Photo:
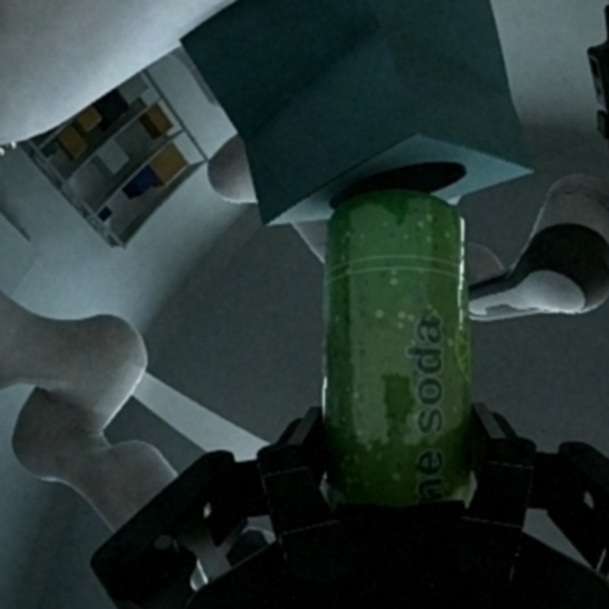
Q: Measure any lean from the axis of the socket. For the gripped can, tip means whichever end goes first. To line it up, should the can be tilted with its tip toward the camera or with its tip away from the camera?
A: Tilt it 17.0° with its tip toward the camera.
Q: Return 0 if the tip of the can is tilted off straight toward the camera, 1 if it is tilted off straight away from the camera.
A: 1
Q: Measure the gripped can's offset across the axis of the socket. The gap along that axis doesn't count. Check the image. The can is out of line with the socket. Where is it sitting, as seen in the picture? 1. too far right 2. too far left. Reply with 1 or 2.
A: 2
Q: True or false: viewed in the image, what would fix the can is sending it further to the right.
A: True
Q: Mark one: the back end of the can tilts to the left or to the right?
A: left
